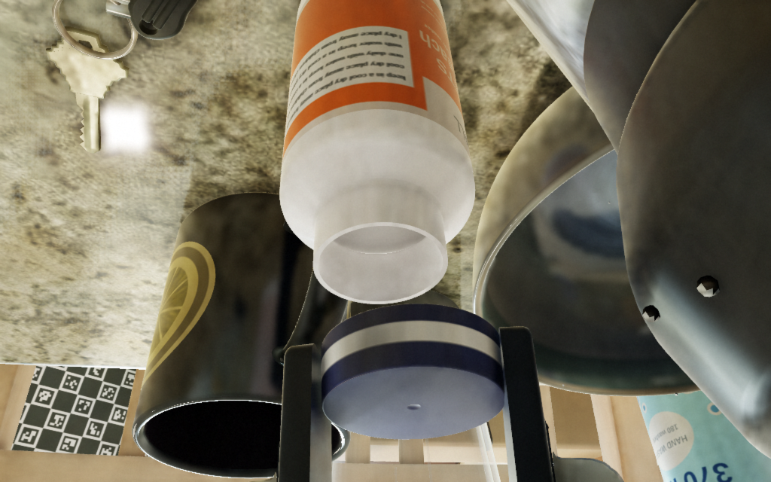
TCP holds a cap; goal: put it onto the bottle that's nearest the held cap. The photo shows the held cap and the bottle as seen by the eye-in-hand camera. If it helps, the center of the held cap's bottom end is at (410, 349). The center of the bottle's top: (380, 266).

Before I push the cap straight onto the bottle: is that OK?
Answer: Not yet. Shift the cap 5.7 mm to the left and 7.1 mm toward the viewer. Then push it straight on.
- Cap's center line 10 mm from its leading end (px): (413, 391)
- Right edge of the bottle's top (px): (448, 262)
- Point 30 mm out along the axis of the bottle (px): (385, 384)
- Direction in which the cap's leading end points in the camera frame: [-0.03, -0.79, 0.61]

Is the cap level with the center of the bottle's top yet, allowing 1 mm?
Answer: No
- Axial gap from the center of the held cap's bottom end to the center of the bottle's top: 18.5 mm
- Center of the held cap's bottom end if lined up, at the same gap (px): (383, 335)
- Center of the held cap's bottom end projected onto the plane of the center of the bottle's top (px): (405, 282)
